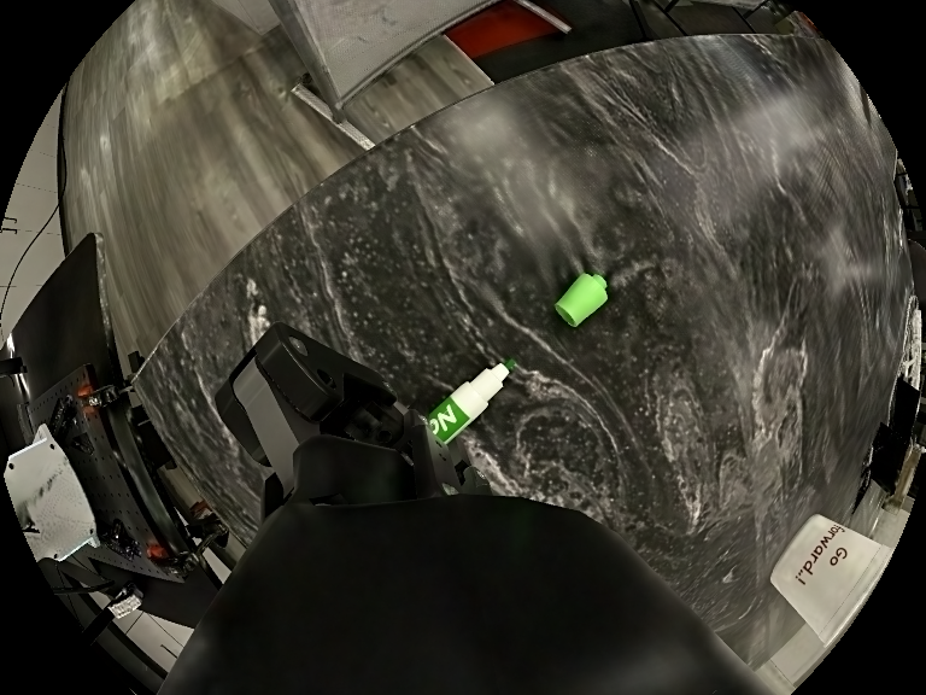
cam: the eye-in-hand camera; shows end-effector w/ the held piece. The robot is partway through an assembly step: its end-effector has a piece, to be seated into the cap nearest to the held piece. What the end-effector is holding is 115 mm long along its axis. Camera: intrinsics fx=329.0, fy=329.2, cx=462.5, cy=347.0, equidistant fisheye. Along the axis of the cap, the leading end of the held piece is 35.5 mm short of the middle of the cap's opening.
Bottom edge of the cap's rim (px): [573, 325]

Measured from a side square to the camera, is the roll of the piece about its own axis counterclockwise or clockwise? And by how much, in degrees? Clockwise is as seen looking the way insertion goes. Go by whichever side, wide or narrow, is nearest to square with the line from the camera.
Hard to tell from this view: somewhere between 48° clockwise and 9° clockwise. A closer look or another angle would help.
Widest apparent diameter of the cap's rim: 25 px
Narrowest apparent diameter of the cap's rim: 6 px

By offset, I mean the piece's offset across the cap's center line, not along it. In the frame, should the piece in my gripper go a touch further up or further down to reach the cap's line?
down

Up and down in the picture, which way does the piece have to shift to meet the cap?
Down
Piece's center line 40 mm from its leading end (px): [453, 416]
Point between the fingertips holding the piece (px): [426, 434]
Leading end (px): [512, 360]

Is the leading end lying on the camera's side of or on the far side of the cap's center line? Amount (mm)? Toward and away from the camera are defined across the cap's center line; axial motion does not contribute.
Hard to tell from this view: probably between 12.0 mm to the camera's side and 1.0 mm to the camera's side. A closer look or another angle would help.
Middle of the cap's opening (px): [565, 315]
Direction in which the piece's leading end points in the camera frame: [0.73, -0.68, 0.04]
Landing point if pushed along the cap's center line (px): [563, 312]
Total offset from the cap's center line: 3.1 mm
